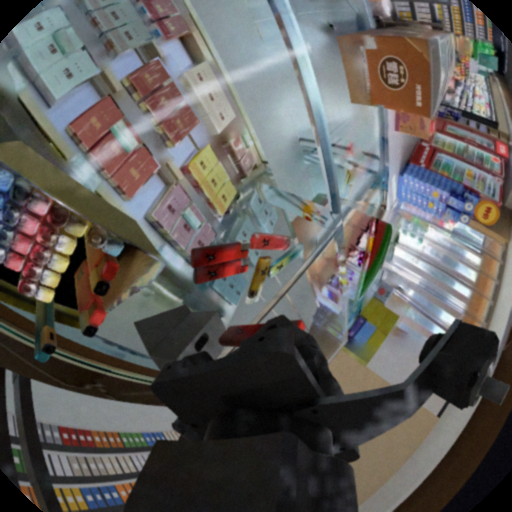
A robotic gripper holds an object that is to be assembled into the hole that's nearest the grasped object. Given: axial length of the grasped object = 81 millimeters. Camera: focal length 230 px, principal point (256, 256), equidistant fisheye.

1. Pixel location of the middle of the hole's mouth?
(201, 342)
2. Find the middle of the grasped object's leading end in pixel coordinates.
(226, 335)
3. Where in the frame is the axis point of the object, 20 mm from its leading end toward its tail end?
(240, 335)
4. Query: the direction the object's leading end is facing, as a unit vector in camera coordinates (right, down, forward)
[-0.73, 0.25, 0.64]
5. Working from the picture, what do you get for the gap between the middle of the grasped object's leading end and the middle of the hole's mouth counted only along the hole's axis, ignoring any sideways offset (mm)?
31.2
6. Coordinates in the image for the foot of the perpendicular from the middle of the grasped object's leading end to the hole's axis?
(226, 343)
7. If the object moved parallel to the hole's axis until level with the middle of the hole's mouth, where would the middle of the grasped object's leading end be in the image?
(201, 335)
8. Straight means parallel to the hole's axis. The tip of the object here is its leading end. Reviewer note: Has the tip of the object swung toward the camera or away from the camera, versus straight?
The tip has swung 14° away from the camera.
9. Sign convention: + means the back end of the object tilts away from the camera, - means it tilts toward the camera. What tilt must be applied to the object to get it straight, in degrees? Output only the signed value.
+14
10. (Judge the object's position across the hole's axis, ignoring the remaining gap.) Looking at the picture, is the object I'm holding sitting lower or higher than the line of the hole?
higher
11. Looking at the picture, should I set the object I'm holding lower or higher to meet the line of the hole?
lower
